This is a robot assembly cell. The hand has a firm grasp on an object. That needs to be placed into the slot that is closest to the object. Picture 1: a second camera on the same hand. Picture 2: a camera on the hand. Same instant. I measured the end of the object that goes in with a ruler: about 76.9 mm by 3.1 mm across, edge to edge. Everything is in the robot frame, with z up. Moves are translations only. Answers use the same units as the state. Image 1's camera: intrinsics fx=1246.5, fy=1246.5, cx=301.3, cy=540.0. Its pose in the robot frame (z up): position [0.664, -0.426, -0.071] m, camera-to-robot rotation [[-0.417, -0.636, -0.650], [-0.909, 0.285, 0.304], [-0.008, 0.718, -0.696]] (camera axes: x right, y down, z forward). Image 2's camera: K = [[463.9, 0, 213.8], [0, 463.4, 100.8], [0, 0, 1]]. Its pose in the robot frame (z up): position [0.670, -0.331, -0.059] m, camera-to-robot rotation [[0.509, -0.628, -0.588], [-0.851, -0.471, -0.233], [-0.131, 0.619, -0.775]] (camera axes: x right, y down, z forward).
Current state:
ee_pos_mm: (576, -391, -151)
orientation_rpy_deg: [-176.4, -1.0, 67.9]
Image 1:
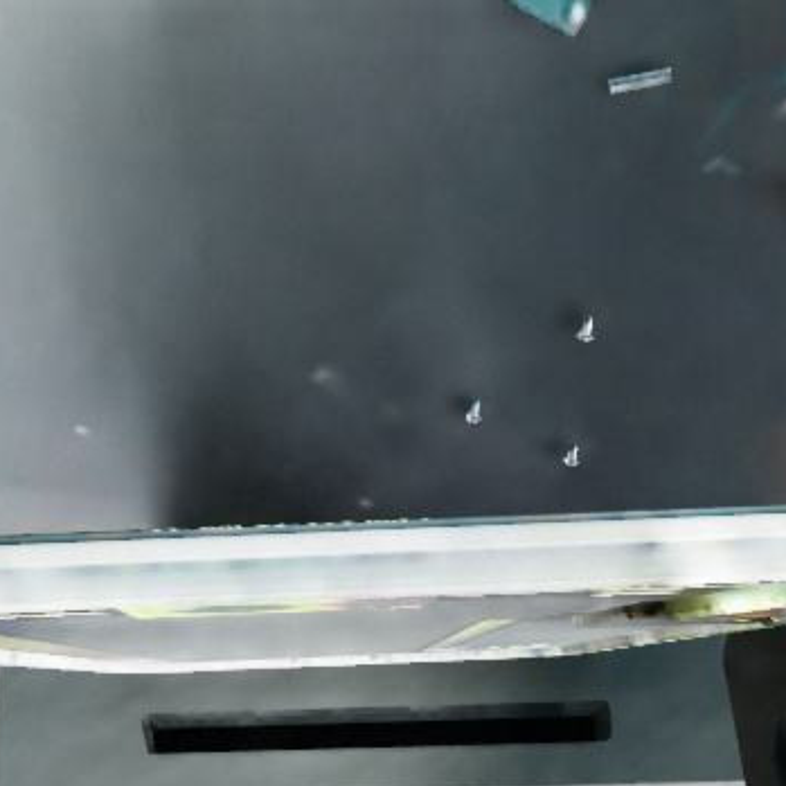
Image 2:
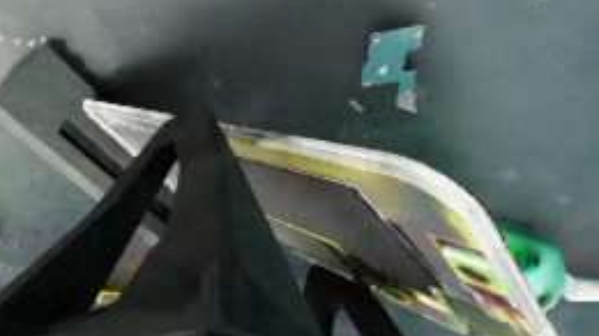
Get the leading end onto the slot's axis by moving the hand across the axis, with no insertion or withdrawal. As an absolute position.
(569, -394, -140)
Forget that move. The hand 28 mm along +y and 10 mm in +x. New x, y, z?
(586, -363, -151)
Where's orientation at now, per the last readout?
[-176.4, -1.0, 67.9]
